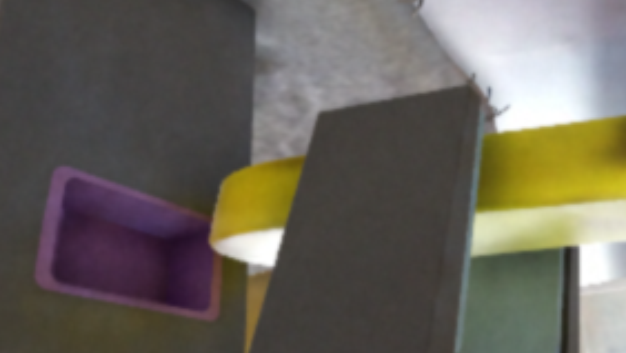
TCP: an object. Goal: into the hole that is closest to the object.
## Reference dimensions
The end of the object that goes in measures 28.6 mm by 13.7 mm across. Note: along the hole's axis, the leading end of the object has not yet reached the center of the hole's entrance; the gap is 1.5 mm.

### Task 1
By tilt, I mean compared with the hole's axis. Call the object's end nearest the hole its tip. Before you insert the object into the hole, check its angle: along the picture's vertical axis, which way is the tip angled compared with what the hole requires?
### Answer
Up
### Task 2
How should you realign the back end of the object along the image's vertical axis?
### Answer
Tilt it up
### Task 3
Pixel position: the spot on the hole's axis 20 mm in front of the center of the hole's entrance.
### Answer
(228, 217)
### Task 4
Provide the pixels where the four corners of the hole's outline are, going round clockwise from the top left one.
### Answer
(66, 173), (215, 224), (210, 314), (47, 280)
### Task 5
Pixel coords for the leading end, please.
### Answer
(235, 226)
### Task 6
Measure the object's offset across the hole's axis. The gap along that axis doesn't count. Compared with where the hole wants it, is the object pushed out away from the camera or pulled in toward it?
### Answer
Pushed out
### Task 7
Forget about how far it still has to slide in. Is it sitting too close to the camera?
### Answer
No
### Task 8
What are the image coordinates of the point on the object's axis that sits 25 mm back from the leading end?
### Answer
(330, 216)
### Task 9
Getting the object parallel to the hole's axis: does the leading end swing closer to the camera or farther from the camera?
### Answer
Closer
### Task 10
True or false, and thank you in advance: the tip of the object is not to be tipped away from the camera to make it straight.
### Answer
True
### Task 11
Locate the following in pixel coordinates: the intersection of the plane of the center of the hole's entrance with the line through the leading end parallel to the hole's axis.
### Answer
(230, 228)
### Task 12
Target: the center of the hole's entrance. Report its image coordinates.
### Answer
(143, 248)
